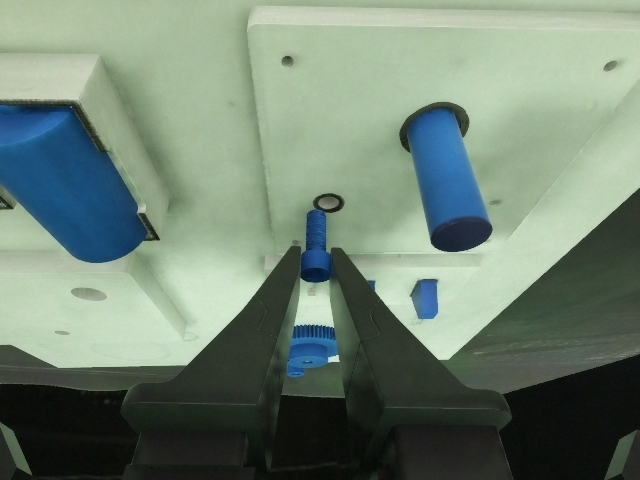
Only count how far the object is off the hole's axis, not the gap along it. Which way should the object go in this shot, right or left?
It should go right.
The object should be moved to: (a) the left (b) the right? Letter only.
b
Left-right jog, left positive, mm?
-5 mm
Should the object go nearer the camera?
Yes
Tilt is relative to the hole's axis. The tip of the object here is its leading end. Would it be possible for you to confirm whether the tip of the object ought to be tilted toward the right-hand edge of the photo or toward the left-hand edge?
It ought to be tilted toward the left-hand edge.
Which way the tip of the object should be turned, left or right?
It should be turned to the left.
